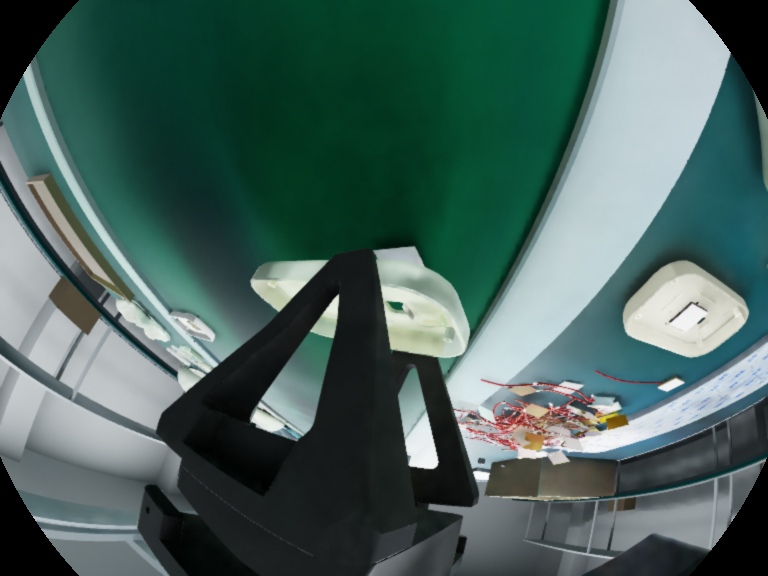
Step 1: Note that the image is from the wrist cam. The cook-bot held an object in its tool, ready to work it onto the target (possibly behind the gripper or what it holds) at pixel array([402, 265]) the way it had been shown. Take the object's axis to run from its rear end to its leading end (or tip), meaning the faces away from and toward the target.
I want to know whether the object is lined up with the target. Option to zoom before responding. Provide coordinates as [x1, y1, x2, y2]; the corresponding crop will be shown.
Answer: [210, 80, 540, 410]
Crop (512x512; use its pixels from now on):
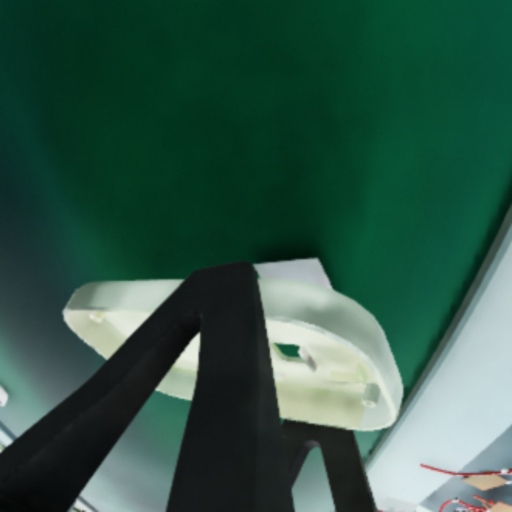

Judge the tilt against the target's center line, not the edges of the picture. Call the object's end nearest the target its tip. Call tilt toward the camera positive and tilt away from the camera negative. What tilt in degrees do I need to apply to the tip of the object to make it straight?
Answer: -9°

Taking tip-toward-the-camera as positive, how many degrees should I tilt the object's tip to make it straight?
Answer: -9 degrees

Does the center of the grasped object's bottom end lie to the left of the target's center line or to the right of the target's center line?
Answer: Left

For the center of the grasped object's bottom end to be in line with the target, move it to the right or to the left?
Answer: Right

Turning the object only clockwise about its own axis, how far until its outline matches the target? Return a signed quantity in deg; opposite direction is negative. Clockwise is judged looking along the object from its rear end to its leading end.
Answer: -2

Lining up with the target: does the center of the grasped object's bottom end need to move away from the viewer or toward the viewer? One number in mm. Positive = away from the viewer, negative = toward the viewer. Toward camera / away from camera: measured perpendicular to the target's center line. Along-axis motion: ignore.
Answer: 1.6

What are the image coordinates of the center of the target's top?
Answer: (298, 287)

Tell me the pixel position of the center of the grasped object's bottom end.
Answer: (224, 336)

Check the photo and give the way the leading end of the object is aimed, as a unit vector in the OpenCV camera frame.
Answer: [0.33, -0.83, 0.46]

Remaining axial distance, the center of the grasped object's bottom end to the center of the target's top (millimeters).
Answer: 28.3 mm

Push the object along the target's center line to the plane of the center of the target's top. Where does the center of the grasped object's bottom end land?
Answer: (255, 266)
